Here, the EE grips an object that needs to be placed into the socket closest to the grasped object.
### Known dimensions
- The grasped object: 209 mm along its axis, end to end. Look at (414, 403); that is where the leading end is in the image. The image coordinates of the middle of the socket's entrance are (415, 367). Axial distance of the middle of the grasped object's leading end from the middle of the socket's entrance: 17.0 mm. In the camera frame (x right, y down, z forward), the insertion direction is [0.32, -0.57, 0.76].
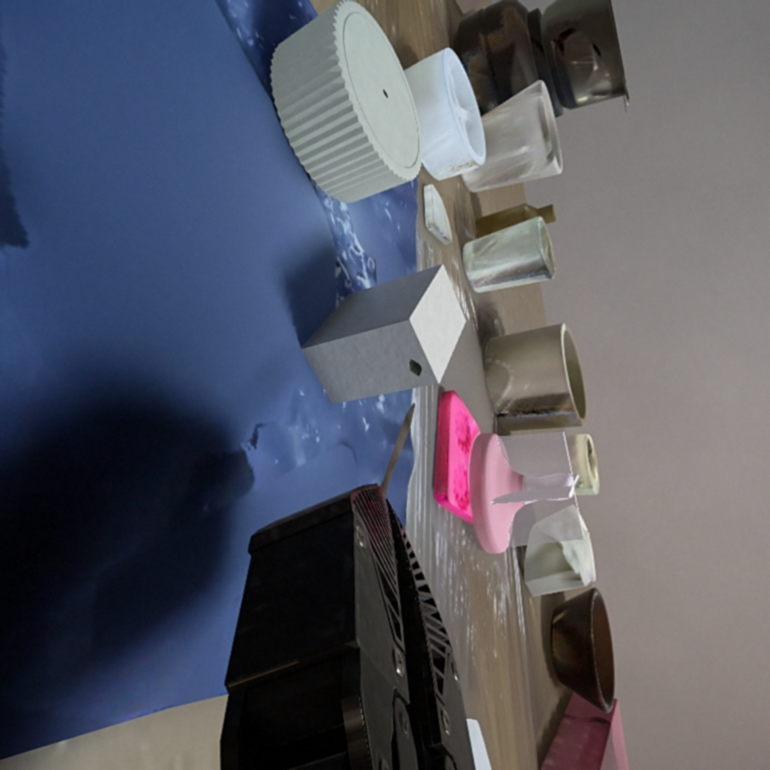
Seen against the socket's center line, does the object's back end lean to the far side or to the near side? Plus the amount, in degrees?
0 degrees
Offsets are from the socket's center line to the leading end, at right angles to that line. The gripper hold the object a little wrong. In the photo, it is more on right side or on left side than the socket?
Right side
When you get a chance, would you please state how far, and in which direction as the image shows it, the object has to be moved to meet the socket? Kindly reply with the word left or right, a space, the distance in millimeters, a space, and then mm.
left 6 mm
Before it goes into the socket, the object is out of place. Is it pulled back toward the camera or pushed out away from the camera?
Pushed out
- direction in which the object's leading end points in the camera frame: [0.27, -0.60, 0.76]
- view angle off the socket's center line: 38 degrees
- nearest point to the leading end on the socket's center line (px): (403, 390)
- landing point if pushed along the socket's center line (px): (425, 380)
